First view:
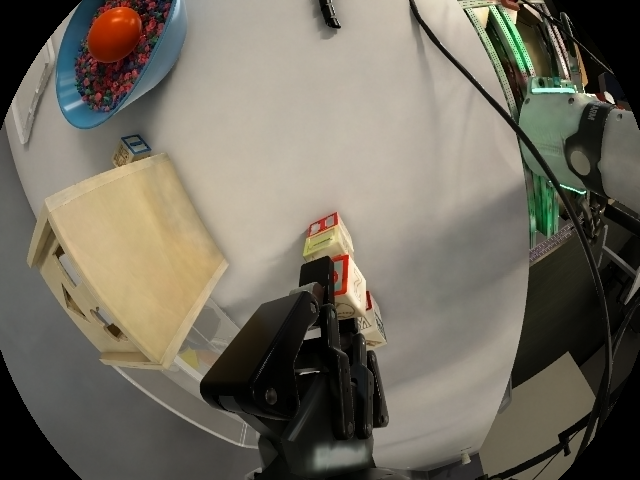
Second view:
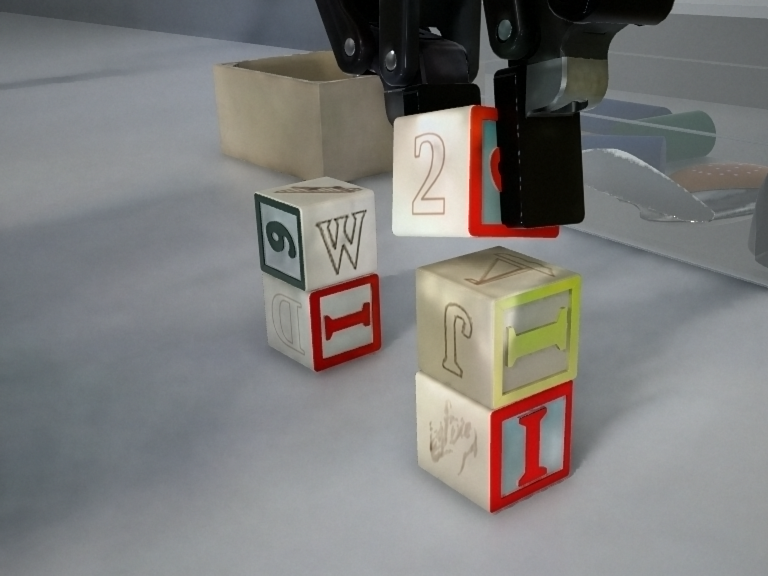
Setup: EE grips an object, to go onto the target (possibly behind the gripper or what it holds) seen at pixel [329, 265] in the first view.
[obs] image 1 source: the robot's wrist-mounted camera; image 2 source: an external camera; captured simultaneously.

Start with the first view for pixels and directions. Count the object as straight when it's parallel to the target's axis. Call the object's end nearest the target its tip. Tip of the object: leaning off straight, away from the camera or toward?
Toward

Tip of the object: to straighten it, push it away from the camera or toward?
Away

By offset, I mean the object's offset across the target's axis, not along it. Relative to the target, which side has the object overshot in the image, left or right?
Right

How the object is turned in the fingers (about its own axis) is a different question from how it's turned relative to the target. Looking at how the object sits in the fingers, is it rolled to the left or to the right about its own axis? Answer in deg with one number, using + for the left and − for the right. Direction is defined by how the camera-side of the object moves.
-1

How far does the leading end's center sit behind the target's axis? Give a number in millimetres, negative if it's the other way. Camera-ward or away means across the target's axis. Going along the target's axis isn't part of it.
0

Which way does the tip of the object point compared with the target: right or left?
Right

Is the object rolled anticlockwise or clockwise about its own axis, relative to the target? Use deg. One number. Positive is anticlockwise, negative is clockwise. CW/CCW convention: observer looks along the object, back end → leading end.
1

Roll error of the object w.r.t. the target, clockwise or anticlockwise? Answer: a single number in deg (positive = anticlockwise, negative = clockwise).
1
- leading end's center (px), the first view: (338, 272)
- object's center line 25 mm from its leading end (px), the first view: (335, 302)
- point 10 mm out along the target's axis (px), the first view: (330, 273)
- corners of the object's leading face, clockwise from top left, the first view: (309, 264), (349, 253), (366, 279), (329, 287)
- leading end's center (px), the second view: (474, 237)
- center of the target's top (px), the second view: (496, 269)
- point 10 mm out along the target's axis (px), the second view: (497, 232)
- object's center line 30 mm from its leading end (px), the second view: (476, 116)
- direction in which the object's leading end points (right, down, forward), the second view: [-0.02, 1.00, 0.05]
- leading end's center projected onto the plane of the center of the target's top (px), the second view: (474, 272)
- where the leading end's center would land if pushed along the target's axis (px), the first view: (338, 264)
